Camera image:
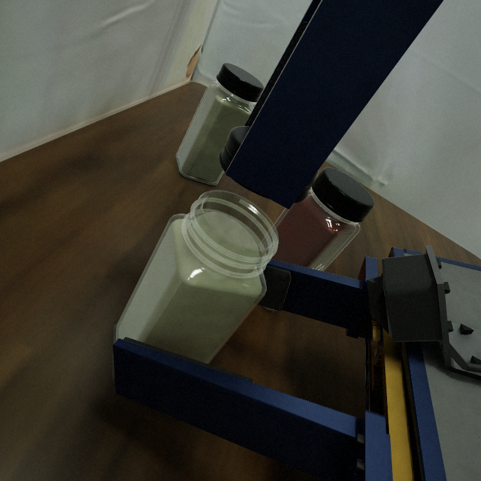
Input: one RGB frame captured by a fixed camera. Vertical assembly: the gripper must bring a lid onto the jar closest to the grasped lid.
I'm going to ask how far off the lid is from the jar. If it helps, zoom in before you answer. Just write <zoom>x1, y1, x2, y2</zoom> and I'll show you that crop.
<zoom>140, 110, 300, 270</zoom>
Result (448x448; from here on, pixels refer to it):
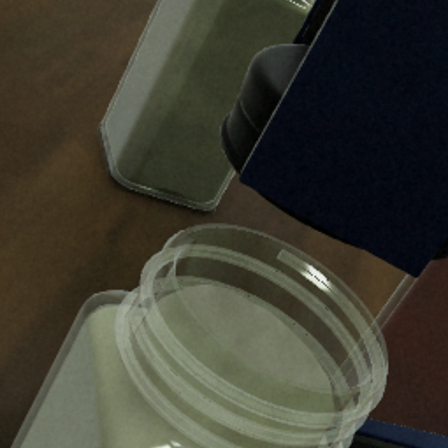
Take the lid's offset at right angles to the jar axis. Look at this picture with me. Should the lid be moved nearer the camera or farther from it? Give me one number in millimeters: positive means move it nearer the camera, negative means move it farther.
+24.0 mm
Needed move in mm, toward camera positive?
24.0 mm
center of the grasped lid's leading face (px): (346, 182)
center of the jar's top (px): (281, 304)
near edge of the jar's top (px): (243, 364)
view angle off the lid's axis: 68°
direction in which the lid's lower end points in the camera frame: [-0.37, 0.76, 0.54]
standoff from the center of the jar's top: 0.0105 m
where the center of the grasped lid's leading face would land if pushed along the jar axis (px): (312, 234)
